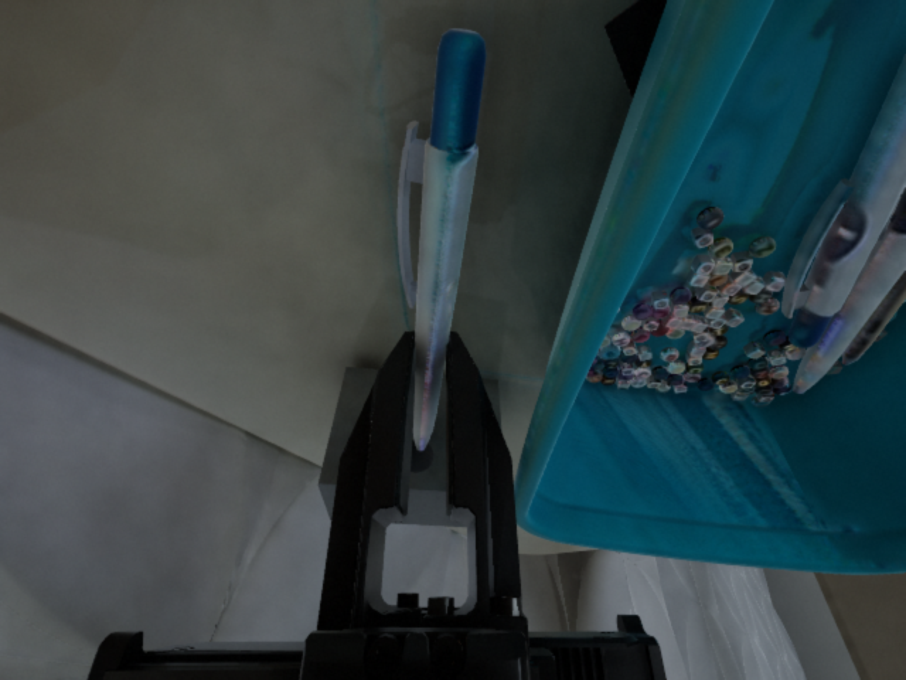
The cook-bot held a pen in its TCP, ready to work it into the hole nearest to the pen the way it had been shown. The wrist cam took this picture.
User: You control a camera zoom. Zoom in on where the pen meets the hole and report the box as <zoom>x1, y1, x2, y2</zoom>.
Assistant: <zoom>330, 360, 480, 510</zoom>
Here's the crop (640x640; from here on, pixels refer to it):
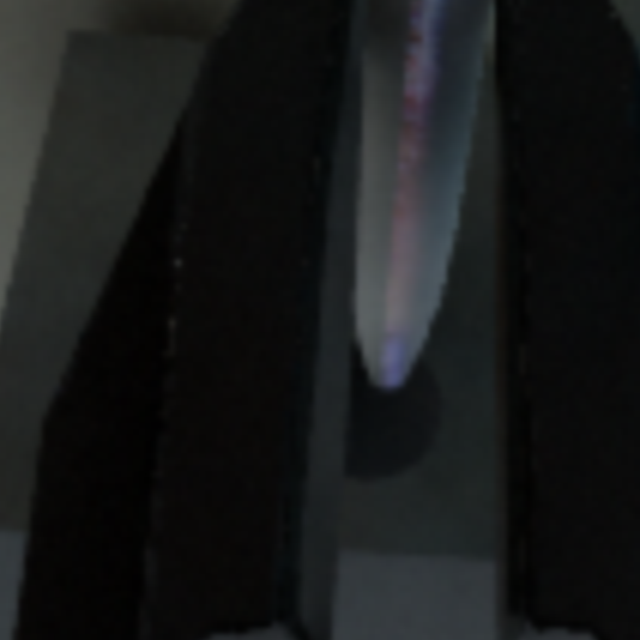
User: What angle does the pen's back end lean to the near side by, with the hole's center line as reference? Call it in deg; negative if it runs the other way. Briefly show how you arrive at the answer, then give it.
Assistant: If it were straight, the pen would be seen about 26° from end-on
It's seen about 29° from end-on
Its back end leans 29 - 26 = 3° to the far side, so its leading end points to the near side
Answer: -3
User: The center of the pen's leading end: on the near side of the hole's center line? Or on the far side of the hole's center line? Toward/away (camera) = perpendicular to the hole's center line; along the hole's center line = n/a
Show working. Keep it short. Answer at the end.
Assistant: Leading end at [387, 374], hole at [368, 407]
Gap along the axis ≈ 2.2 mm
Pushed straight in, it lands at [386, 384]
Its miss has a component of 25.3 px to the far side
Scale that way ≈ 9.39 px/mm
Offset = 25.3 / 9.39 = 2.7 mm
Answer: Far side
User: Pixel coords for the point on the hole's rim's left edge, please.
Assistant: [293, 399]
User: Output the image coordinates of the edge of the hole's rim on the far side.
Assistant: [377, 339]
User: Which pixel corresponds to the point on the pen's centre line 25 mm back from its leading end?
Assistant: [401, 233]
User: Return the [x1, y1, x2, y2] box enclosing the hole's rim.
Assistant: [293, 339, 443, 480]
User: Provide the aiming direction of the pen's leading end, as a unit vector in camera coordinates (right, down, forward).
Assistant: [-0.11, 0.70, 0.71]
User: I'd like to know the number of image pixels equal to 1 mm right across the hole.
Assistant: 10.0
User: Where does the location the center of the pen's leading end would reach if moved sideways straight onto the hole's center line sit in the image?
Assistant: [369, 398]
